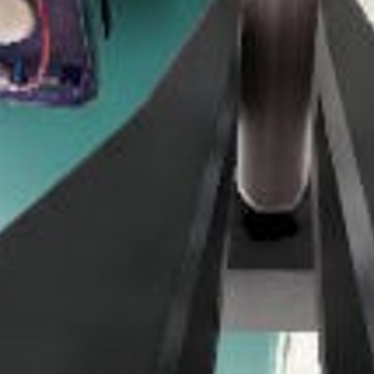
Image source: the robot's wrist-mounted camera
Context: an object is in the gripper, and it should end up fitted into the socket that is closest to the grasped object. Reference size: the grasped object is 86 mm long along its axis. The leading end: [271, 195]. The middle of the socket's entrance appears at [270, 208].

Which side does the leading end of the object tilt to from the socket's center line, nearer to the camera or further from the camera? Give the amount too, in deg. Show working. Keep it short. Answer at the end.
If it were straight, the object would be seen about 29° from end-on
It's seen about 42° from end-on
Its rear end leans 42 - 29 = 13° further from the camera, so its leading end points nearer to the camera
Final answer: Nearer, 13 degrees
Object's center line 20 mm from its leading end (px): [276, 96]
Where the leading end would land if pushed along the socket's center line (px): [270, 206]
